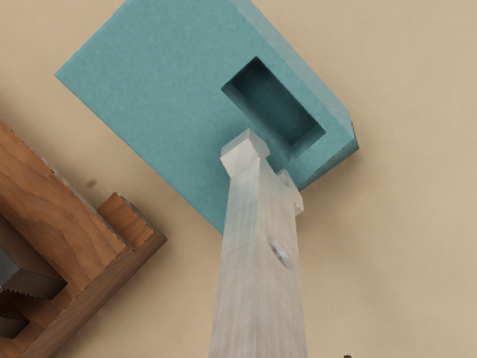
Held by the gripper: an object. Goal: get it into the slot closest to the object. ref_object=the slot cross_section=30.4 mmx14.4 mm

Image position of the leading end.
(262, 166)
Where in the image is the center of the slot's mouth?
(274, 111)
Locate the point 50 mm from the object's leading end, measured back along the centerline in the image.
(262, 225)
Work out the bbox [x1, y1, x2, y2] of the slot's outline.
[220, 55, 326, 163]
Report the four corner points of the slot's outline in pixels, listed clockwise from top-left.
(220, 88), (256, 55), (326, 132), (291, 163)
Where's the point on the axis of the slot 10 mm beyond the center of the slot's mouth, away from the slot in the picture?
(273, 121)
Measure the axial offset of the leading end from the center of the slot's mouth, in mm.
4 mm
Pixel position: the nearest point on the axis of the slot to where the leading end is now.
(274, 114)
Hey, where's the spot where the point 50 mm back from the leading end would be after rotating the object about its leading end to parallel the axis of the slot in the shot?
(257, 237)
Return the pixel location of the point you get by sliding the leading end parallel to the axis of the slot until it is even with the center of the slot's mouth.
(263, 161)
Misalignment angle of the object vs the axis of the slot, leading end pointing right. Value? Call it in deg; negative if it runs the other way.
-1.2
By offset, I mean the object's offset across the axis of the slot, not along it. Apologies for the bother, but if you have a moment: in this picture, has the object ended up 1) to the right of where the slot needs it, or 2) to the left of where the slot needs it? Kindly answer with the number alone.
2
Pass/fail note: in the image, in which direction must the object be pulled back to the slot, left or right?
Right
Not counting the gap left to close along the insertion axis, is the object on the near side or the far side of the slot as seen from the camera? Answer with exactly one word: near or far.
far
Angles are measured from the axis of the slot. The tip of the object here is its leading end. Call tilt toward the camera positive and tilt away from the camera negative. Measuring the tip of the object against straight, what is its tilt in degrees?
-3.7°
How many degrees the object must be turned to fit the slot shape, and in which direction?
6.4° counterclockwise
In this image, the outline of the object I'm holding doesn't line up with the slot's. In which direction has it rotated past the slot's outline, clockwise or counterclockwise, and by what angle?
Clockwise, 6.4°.
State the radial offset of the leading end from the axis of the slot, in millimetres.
16 mm
